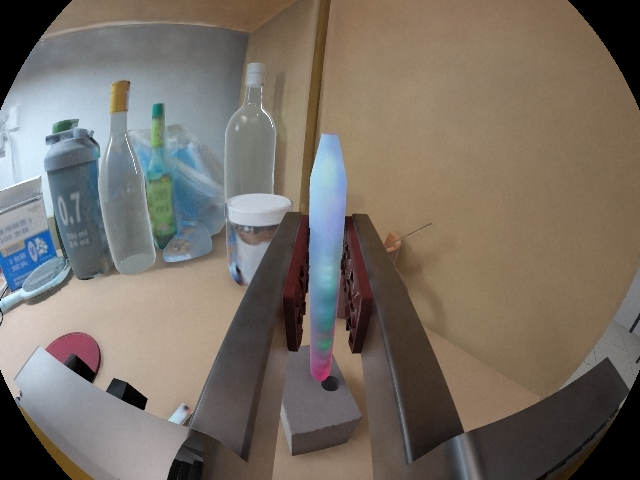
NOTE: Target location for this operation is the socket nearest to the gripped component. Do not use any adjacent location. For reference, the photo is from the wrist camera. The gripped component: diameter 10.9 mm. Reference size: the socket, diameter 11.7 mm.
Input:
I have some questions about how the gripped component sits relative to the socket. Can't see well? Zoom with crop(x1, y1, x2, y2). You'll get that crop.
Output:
crop(270, 310, 370, 410)
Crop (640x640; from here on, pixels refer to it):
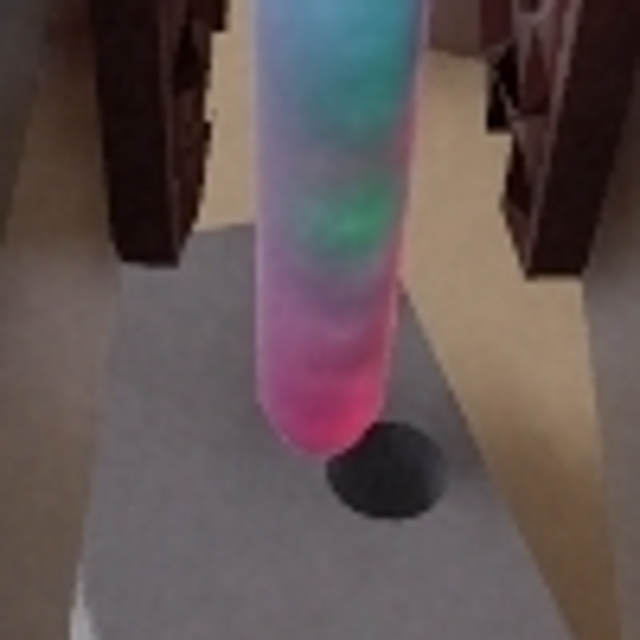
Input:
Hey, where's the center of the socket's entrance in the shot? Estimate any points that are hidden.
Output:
(387, 470)
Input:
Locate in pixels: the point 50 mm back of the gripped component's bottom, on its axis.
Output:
(335, 103)
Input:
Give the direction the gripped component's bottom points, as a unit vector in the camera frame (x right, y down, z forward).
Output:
[-0.02, 0.85, 0.53]
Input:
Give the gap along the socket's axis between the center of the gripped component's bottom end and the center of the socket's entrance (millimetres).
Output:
8.4 mm
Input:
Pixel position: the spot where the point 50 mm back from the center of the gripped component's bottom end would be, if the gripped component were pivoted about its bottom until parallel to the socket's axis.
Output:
(386, 28)
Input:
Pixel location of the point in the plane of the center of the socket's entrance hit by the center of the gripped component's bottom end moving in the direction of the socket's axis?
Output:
(312, 465)
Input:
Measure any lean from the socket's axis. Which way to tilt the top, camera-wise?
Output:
Away from the camera.
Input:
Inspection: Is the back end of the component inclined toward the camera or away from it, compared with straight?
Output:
The back end is inclined 8.9° toward the camera.
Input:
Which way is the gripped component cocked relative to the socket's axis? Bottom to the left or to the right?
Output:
right
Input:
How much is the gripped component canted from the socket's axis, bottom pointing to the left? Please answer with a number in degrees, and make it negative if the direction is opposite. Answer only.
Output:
-2.5
